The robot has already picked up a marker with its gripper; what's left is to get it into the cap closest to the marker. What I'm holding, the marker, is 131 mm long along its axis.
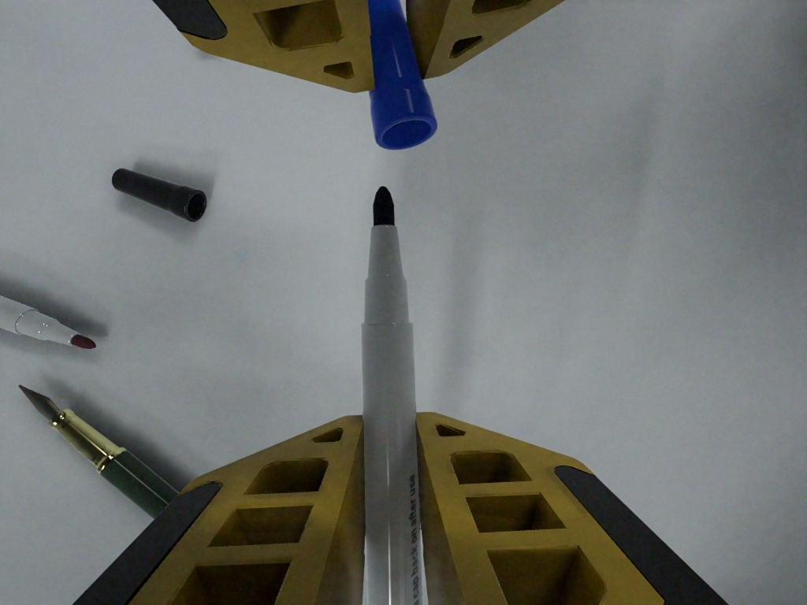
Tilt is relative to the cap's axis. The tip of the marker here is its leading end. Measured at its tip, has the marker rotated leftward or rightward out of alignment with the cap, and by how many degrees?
Rightward, 11.1°
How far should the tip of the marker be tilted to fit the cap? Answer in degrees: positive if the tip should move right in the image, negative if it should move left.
-11.1°
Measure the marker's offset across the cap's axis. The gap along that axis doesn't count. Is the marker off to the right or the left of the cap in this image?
The left
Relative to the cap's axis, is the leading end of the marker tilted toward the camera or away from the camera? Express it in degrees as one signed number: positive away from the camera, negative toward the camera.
-6.1
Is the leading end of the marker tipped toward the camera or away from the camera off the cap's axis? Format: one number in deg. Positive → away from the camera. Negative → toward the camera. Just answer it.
-6.1
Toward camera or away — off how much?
1 mm toward the camera.
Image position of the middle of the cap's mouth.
(406, 134)
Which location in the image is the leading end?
(382, 186)
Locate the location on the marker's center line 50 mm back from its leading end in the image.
(389, 418)
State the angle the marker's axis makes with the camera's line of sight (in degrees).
75.8°
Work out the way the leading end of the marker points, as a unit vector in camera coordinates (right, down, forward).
[-0.03, -1.00, -0.04]
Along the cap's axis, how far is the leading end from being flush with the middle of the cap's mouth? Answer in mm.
10 mm
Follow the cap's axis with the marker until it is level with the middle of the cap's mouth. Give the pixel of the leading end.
(372, 140)
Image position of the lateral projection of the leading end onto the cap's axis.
(417, 180)
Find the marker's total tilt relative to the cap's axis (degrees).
12.7°
